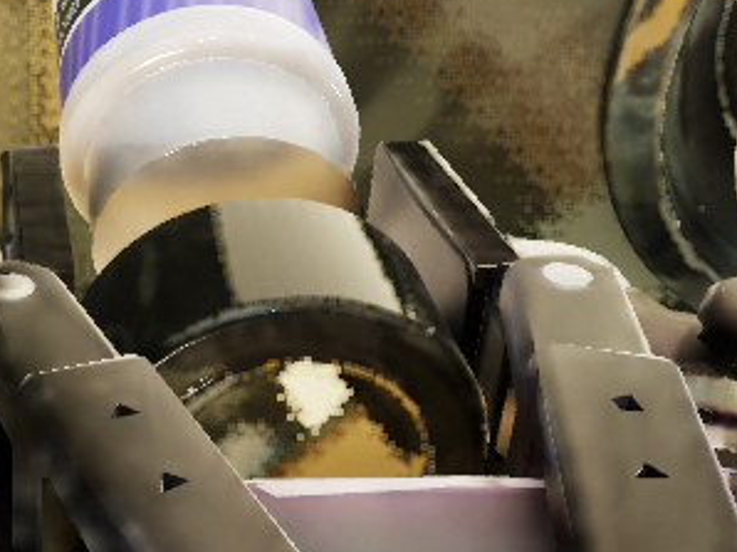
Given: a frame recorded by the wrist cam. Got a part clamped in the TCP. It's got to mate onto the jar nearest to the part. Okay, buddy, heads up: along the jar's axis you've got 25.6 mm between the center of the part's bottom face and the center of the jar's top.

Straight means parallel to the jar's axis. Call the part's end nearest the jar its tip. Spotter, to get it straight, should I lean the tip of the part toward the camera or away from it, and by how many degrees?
Toward the camera, 11°
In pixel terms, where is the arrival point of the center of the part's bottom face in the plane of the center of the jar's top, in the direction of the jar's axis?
(219, 210)
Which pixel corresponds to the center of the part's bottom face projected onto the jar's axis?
(257, 387)
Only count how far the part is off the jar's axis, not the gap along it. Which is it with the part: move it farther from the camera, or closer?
Move it farther from the camera, 6.5 mm.
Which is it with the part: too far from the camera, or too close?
Too close to the camera, 6.5 mm.
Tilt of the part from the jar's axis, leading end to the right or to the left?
Left
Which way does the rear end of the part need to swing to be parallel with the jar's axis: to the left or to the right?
Left
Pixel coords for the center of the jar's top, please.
(227, 243)
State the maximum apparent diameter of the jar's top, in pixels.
275
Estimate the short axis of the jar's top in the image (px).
194
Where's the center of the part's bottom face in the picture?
(249, 353)
